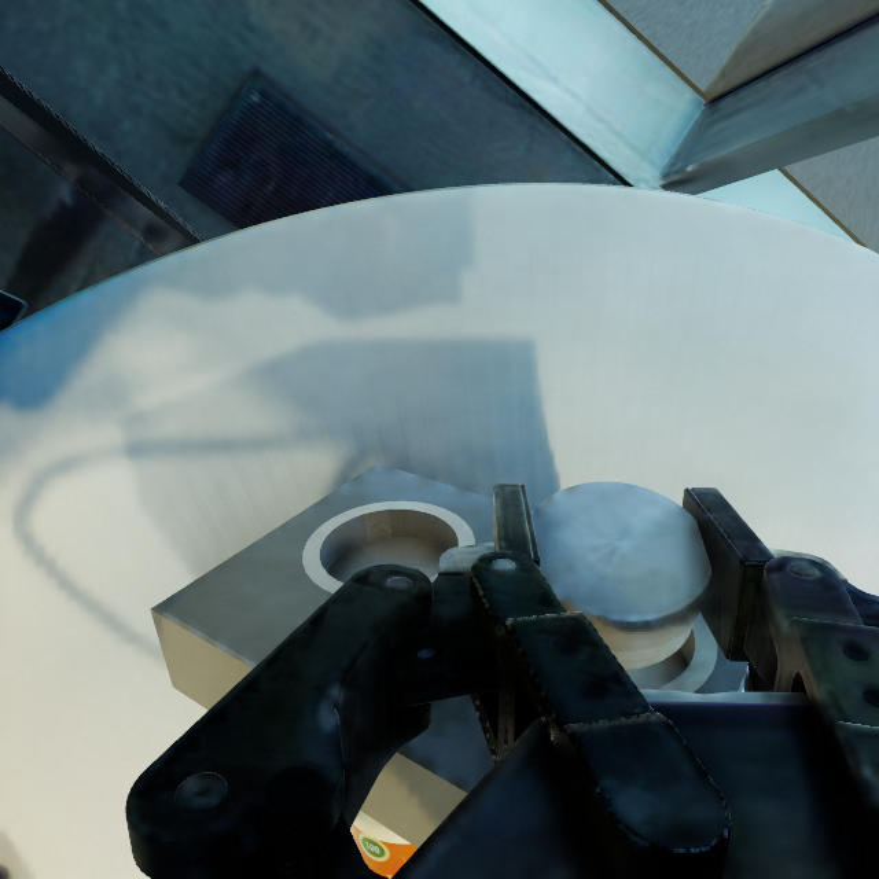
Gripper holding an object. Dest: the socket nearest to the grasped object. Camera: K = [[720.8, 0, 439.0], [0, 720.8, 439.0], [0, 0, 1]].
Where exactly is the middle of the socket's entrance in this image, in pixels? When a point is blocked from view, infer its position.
(606, 629)
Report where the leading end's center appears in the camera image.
(607, 596)
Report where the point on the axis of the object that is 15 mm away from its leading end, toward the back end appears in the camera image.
(614, 552)
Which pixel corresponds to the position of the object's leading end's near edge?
(601, 668)
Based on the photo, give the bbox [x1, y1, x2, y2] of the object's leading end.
[524, 534, 694, 669]
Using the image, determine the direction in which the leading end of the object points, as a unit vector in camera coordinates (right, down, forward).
[0.05, 0.77, 0.64]
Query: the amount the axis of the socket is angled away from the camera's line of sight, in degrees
49°
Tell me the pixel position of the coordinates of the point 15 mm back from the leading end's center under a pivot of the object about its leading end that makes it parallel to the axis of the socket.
(611, 541)
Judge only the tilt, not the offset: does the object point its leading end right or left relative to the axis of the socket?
left
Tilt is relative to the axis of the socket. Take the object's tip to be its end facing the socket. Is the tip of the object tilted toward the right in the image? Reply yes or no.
no
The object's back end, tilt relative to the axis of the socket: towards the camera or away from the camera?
towards
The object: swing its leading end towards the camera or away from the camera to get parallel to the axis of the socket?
towards
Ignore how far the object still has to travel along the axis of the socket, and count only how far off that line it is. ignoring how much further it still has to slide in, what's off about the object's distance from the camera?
it's too close
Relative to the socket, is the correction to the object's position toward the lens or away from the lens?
Away from the lens
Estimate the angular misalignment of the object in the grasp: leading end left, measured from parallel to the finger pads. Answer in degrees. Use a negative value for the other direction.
-2
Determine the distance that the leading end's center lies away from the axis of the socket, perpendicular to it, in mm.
5.3 mm
